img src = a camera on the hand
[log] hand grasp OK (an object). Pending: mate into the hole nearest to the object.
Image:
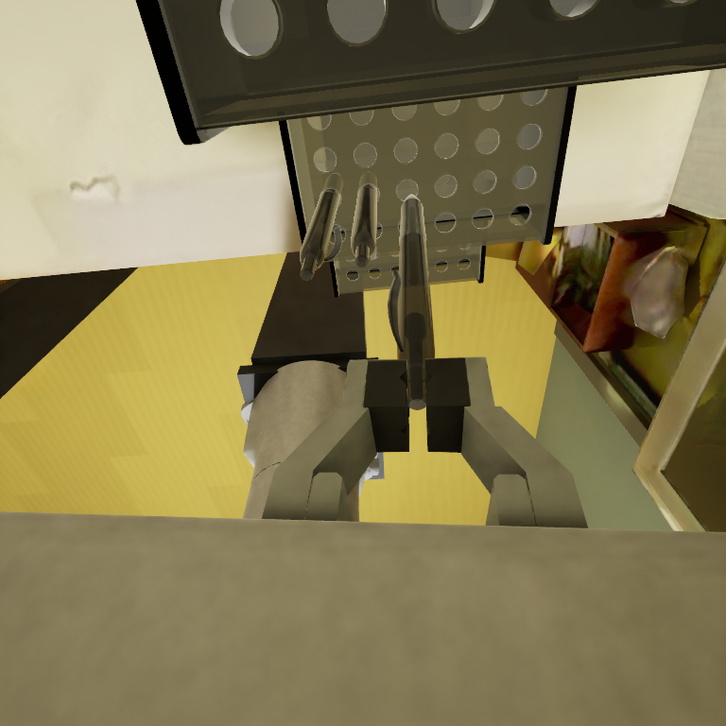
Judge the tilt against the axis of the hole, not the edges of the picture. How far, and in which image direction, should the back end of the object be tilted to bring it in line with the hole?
5.7° to the right
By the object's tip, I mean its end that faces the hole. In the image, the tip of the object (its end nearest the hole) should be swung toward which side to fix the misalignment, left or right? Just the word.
left
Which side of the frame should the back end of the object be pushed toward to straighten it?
Right
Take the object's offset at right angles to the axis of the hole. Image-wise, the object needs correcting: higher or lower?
Lower
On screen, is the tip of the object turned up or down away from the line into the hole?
up
